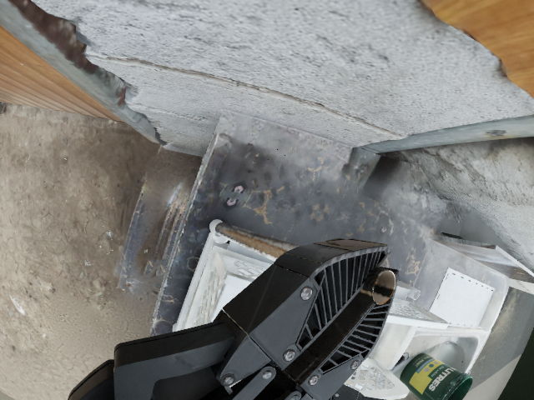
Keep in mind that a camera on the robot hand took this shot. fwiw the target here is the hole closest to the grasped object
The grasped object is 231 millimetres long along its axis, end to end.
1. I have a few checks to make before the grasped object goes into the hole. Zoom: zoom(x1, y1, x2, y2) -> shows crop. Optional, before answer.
zoom(160, 170, 260, 270)
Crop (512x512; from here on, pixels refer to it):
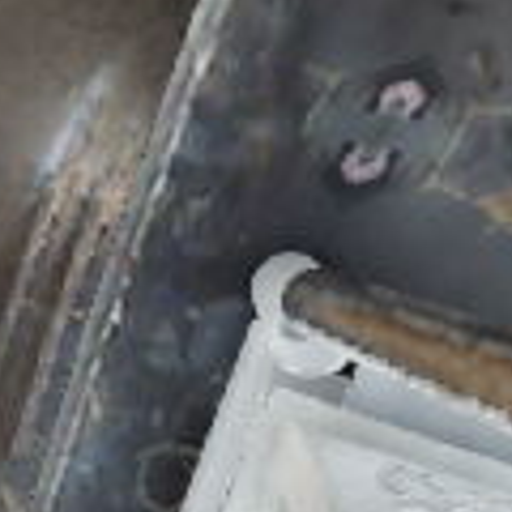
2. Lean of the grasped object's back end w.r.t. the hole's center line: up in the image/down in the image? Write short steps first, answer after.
Leading end at [314, 302]
50 mm back along its center line: [388, 332]
If it were straight, that would be at [345, 357]
The difference has a component of 21.6 px up in the image
At about 5.01 px/mm, that's 21.6 / 5.01 = 4.3 mm
Its back end leans asin(4.3 / 50) = 5° that way, so its leading end points down in the image
Final answer: up
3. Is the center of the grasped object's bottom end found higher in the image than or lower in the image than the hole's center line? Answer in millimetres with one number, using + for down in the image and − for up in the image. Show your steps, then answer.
Leading end at [314, 302], hole at [312, 335]
Gap along the axis ≈ 3.4 mm
Pushed straight in, it lands at [312, 299]
Its miss has a component of 36.4 px up in the image
Scale that way ≈ 4.23 px/mm
Offset = 36.4 / 4.23 = 8.6 mm
Final answer: -8.6
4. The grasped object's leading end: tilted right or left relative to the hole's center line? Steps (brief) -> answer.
Leading end at [314, 302]
50 mm back along its center line: [388, 332]
If it were straight, that would be at [345, 357]
The difference has a component of 44.5 px right
At about 5.11 px/mm, that's 44.5 / 5.11 = 8.7 mm
Its back end leans asin(8.7 / 50) = 10° that way, so its leading end points left
Final answer: left
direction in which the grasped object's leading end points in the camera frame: [-0.44, -0.01, 0.90]
